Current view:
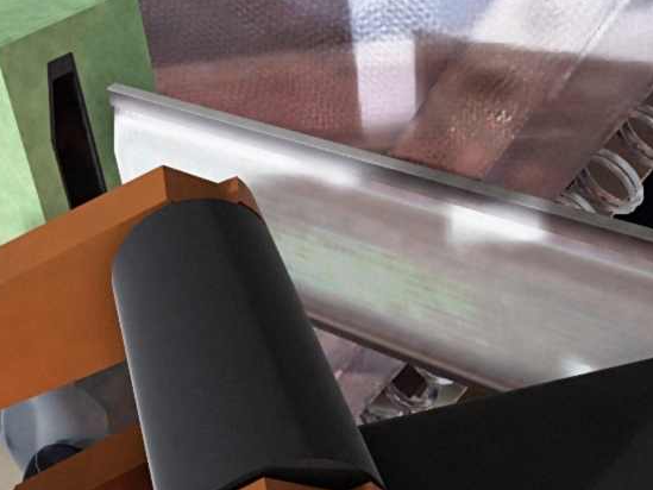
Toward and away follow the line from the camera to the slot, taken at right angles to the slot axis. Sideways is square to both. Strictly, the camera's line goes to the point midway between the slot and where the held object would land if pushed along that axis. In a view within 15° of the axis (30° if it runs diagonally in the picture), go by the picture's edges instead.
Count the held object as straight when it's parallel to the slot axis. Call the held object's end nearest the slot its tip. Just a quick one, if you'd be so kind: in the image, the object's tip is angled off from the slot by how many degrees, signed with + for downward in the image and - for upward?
+6°
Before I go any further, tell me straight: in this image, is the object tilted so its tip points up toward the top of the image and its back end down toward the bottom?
No
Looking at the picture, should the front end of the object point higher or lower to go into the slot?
higher
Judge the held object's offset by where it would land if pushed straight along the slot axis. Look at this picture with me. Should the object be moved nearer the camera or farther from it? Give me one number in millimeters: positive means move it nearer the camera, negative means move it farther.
-3.0 mm
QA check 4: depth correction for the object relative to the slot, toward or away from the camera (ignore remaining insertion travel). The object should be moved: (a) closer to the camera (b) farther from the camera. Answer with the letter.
b
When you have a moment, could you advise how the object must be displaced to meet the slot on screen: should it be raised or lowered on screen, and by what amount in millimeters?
Lowered, 2.5 mm
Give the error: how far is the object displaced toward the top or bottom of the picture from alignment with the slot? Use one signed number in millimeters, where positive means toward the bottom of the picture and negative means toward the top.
-2.5 mm
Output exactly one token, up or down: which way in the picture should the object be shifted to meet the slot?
down
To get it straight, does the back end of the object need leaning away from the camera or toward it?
Toward the camera
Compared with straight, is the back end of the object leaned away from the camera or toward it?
Away from the camera
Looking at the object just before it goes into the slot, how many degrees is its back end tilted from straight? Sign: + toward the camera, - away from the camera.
-6°
